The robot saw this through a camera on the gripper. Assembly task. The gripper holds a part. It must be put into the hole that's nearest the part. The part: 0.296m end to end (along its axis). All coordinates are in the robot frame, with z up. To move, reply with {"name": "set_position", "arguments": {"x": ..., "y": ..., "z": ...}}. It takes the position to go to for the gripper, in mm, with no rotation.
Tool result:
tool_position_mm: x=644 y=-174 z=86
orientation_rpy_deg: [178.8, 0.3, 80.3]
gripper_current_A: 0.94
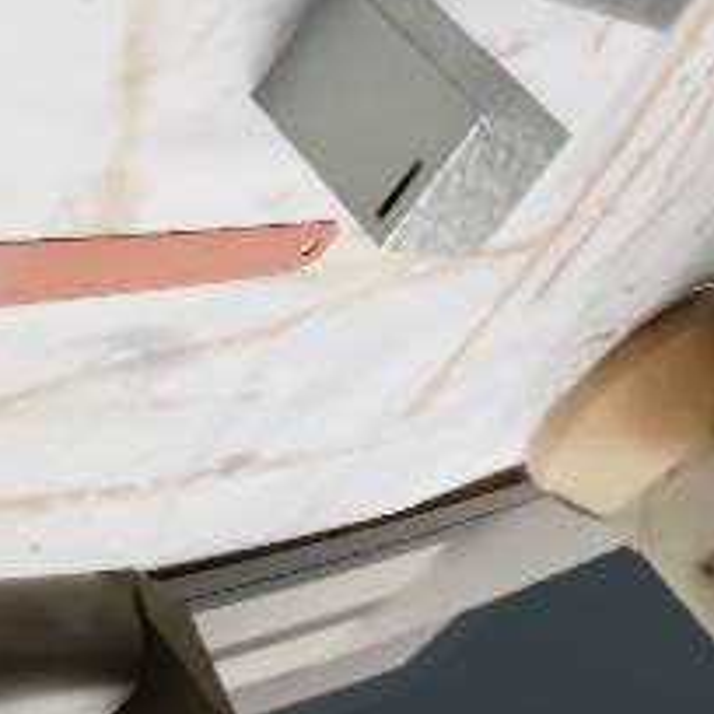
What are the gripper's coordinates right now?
x=644 y=-174 z=86
